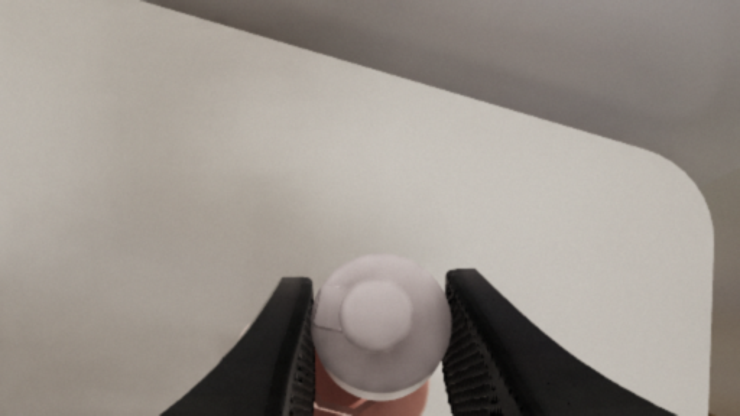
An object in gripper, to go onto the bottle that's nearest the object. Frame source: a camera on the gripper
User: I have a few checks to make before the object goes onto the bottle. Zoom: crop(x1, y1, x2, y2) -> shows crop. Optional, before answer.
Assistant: crop(230, 136, 510, 416)
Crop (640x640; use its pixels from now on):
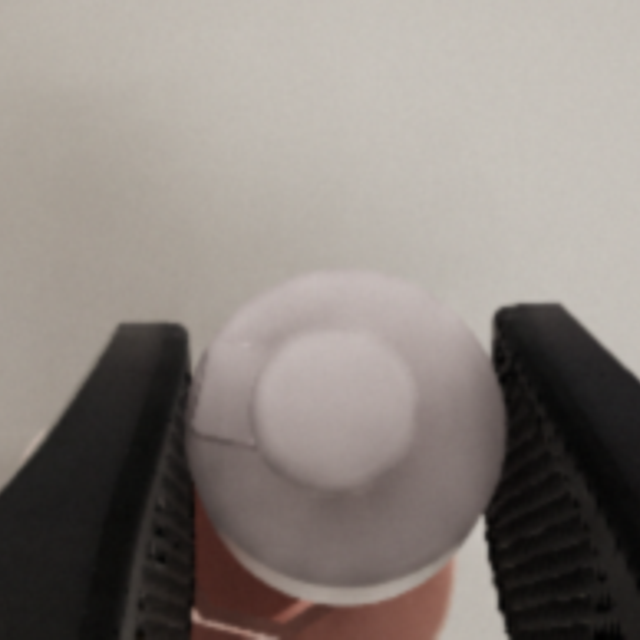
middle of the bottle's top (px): (270, 521)
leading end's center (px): (343, 455)
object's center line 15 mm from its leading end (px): (345, 416)
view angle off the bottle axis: 9°
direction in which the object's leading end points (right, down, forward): [0.00, 0.39, 0.92]
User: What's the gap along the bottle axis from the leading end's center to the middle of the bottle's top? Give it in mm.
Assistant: Unclear when looking along the axis: roughly 0 to 9 mm. A side view would settle it.
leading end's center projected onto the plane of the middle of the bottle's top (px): (330, 463)
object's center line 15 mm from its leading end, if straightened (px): (378, 433)
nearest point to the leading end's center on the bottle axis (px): (280, 516)
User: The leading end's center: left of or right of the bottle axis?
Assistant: right
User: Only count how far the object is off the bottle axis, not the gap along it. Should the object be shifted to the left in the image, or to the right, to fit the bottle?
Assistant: It should be shifted to the left.
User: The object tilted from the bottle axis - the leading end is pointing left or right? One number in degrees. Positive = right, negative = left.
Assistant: +10
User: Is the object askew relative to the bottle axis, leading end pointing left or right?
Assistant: right
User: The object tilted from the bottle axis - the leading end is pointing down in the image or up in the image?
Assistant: down
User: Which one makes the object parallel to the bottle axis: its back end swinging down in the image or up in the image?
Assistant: down
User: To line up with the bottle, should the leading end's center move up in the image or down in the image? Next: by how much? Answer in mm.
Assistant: down, 5.2 mm
